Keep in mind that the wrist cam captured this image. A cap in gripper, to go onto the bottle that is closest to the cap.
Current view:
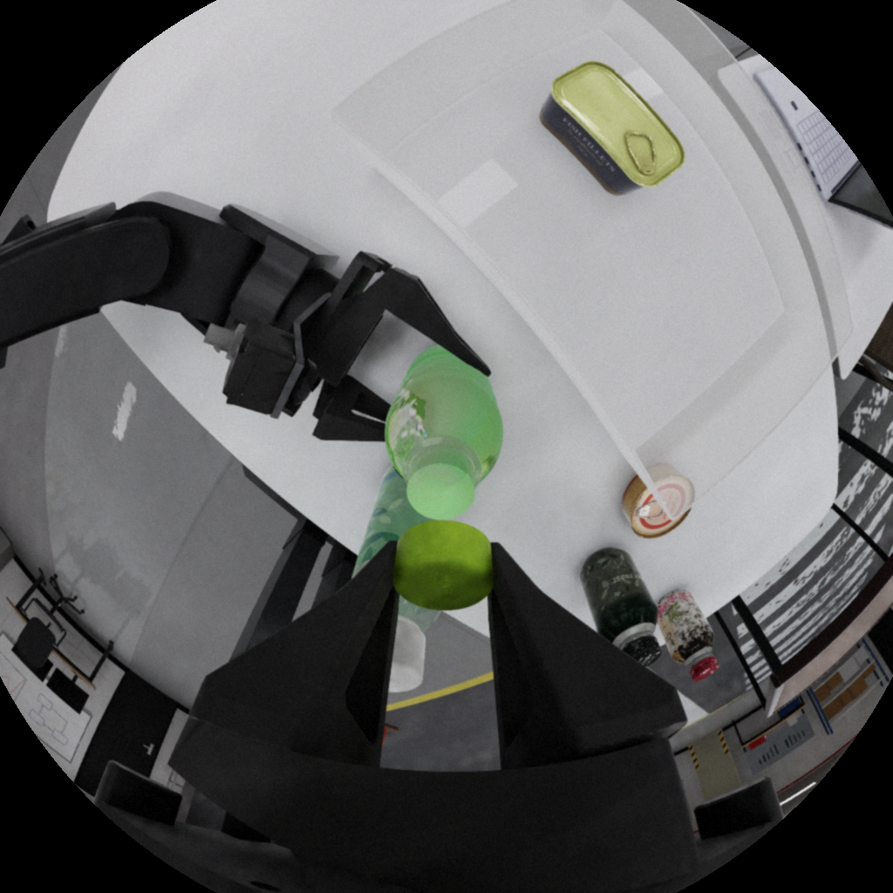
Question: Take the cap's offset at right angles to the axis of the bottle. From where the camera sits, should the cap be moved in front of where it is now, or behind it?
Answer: in front

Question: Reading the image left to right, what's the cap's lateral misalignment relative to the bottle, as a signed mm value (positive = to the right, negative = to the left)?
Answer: +1.8 mm

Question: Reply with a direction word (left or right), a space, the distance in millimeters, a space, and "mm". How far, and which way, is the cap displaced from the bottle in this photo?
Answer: right 1.8 mm

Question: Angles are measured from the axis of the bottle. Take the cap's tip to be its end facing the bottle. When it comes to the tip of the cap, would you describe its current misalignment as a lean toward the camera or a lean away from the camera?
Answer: Toward

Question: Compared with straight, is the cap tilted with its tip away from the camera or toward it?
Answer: It's tilted with its tip toward the camera.

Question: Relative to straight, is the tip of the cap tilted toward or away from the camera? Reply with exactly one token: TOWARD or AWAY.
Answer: TOWARD
